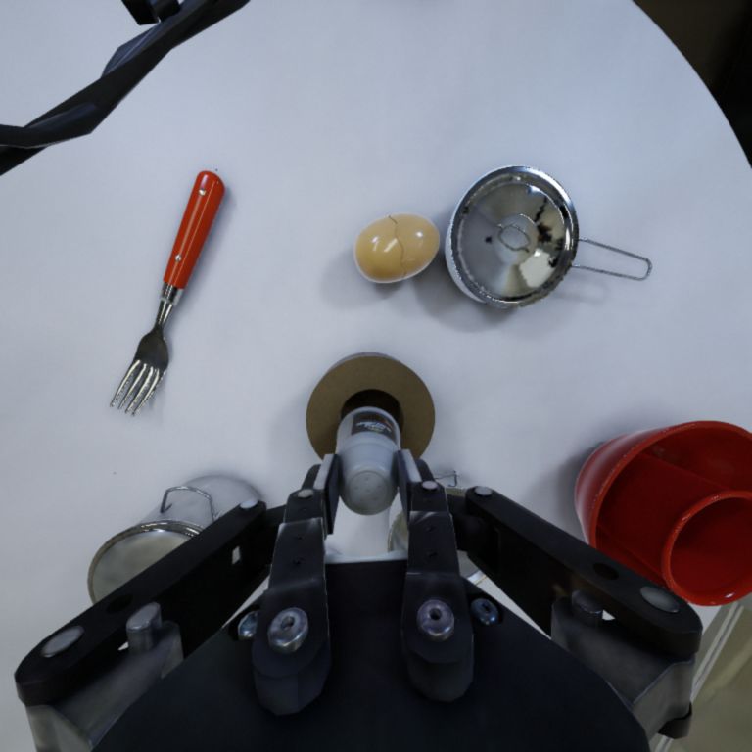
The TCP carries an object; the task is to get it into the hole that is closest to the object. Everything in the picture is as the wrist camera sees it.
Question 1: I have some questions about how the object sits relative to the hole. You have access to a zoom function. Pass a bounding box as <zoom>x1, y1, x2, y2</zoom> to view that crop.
<zoom>260, 320, 460, 520</zoom>
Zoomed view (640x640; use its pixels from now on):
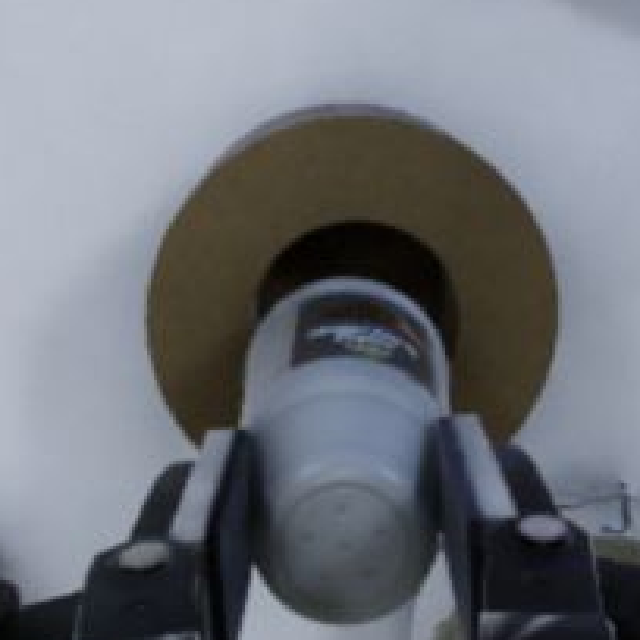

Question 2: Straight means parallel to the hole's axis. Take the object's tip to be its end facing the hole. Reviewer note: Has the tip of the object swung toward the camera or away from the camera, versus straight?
The tip has swung 2° away from the camera.

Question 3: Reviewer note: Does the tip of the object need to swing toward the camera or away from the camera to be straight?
The tip needs to swing 2° toward the camera.

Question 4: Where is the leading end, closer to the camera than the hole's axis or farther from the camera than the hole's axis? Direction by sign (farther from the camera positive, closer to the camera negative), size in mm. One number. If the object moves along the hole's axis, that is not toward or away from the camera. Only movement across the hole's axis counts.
8.2

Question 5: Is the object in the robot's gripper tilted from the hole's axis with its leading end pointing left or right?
right

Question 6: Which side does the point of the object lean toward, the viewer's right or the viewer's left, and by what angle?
The viewer's right, 3°
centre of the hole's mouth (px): [356, 322]
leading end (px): [346, 373]
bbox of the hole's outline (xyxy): [251, 220, 459, 421]
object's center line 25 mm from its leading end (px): [345, 417]
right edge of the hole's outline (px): [458, 306]
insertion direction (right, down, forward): [-0.07, -0.16, 0.98]
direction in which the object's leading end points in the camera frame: [-0.02, -0.14, 0.99]
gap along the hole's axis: 9.5 mm
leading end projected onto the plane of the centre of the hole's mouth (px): [344, 358]
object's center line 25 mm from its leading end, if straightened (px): [352, 420]
